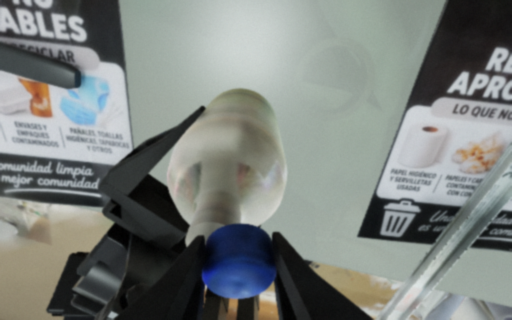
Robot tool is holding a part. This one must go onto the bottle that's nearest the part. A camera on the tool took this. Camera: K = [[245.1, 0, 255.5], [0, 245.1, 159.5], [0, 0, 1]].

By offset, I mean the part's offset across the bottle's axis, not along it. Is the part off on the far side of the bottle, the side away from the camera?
No
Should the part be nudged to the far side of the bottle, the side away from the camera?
Yes
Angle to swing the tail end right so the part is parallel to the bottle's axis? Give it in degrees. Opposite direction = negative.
-6
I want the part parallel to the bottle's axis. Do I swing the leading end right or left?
right
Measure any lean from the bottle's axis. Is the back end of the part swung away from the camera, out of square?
Yes
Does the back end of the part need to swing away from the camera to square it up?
No
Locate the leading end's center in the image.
(239, 246)
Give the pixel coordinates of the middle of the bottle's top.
(212, 243)
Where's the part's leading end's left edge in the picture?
(205, 244)
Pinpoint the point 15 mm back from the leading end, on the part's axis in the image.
(239, 279)
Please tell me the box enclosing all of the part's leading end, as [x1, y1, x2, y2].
[205, 223, 271, 267]
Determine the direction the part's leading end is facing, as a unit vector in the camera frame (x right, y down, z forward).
[-0.07, -0.53, 0.85]
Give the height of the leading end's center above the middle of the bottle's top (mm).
4.8 mm
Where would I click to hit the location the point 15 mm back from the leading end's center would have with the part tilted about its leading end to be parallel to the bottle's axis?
(235, 277)
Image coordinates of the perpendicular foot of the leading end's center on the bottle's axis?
(210, 251)
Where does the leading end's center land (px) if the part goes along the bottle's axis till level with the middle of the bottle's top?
(240, 238)
